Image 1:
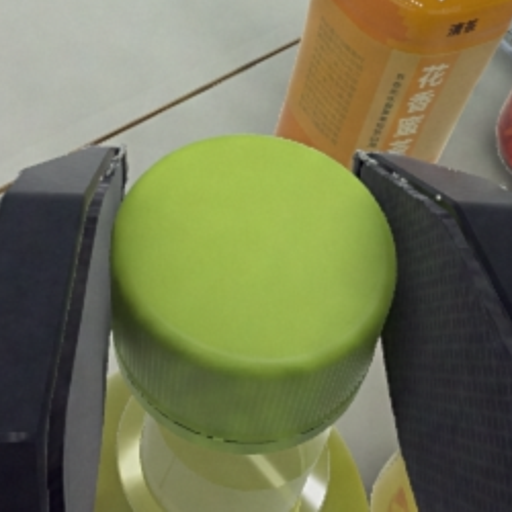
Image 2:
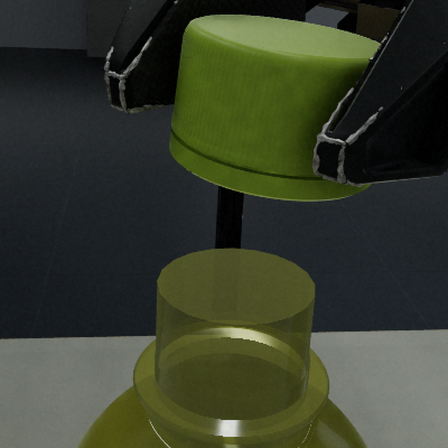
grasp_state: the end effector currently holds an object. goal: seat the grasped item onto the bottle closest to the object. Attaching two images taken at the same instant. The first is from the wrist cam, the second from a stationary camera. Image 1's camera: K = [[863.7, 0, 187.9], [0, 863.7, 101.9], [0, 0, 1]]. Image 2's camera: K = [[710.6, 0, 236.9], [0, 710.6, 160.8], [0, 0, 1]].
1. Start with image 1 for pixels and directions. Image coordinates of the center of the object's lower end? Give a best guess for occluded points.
(240, 327)
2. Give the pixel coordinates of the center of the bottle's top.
(242, 397)
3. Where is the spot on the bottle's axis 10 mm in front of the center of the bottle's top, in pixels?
(255, 360)
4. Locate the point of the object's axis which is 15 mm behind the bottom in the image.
(251, 254)
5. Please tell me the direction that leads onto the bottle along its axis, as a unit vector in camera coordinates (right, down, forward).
[-0.11, 0.70, 0.71]
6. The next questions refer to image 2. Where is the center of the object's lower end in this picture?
(270, 160)
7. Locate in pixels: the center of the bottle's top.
(236, 282)
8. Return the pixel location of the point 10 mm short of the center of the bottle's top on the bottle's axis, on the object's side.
(240, 222)
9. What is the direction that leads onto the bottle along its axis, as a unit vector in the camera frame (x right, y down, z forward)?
[-0.06, 0.95, 0.32]
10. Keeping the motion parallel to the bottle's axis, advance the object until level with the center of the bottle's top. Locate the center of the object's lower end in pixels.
(261, 285)
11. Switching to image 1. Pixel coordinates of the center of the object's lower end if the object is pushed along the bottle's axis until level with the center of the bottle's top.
(216, 406)
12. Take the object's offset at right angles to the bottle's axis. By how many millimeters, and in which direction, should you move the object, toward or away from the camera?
2.5 mm away from the camera
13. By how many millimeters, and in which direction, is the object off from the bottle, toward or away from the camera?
2.5 mm toward the camera
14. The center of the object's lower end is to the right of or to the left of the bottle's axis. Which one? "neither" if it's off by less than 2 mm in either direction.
Left
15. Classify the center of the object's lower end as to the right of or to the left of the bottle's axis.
Left
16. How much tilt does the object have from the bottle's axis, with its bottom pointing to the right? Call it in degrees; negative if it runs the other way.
4
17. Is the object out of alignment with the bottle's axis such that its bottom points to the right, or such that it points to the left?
Right
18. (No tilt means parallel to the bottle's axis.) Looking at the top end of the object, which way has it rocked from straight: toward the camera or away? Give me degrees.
Toward the camera, 3°
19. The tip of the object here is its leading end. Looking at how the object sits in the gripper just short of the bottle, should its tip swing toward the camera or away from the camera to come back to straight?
Its tip should swing 3° toward the camera.
